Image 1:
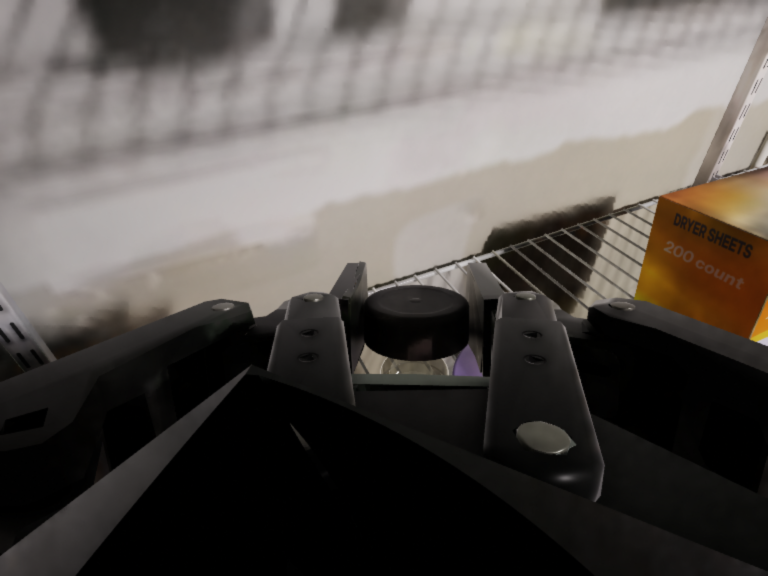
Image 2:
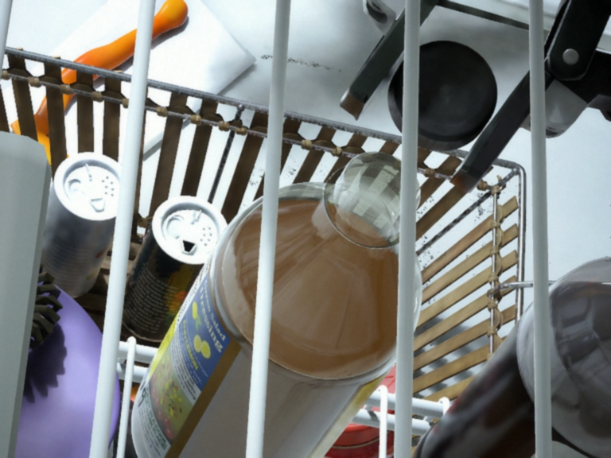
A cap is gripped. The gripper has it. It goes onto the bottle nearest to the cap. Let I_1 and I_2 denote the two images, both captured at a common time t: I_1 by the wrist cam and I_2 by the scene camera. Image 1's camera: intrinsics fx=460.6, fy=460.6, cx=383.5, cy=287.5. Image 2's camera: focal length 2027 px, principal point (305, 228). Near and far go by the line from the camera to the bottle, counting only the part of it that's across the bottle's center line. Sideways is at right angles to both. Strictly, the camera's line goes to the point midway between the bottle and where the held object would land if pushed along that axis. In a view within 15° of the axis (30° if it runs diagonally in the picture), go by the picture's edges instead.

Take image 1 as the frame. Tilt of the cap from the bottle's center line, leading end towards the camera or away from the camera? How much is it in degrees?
Towards, 22°

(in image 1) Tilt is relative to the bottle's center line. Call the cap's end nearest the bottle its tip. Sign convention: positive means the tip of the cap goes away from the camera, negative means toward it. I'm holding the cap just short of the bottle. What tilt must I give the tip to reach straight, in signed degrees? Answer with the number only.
22

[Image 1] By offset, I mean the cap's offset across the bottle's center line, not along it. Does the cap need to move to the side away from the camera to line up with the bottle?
Yes

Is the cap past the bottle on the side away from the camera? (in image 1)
No

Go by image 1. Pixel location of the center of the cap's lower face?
(415, 337)

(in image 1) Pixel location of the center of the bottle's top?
(414, 370)

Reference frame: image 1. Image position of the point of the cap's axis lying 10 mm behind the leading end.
(415, 305)

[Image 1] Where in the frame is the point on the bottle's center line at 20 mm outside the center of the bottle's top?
(415, 330)

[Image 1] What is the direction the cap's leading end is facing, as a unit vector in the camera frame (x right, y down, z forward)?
[0.02, 0.95, 0.32]

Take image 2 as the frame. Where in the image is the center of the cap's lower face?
(439, 100)

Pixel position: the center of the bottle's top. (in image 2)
(383, 184)

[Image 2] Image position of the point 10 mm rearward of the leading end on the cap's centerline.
(445, 91)

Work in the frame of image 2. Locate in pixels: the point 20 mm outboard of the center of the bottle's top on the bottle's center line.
(405, 149)

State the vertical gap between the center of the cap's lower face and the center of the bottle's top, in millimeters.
30.8 mm

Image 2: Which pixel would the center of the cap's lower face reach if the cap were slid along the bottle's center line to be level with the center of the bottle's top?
(403, 155)

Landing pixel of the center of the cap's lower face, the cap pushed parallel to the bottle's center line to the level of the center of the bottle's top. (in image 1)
(414, 401)
